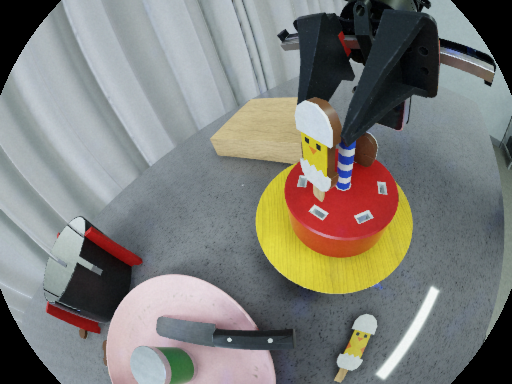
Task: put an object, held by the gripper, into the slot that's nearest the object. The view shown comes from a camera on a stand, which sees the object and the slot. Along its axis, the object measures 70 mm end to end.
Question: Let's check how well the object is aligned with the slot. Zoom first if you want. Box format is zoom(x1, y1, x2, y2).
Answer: zoom(260, 130, 360, 230)
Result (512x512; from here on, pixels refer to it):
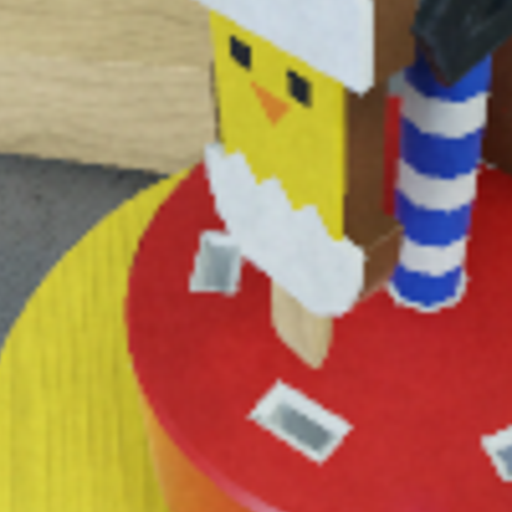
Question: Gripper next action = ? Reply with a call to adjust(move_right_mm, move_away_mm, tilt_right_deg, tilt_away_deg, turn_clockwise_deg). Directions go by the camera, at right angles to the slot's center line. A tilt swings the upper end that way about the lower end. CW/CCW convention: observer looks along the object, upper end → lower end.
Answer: adjust(0.1, 0.3, -1, -2, -12)
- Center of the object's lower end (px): [300, 351]
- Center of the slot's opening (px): [300, 421]
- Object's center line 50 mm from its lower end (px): [295, 33]
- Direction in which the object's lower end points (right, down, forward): [0.24, 0.66, 0.71]
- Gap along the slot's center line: 17.6 mm
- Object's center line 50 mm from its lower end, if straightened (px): [291, 41]
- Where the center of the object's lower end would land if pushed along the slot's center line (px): [299, 423]
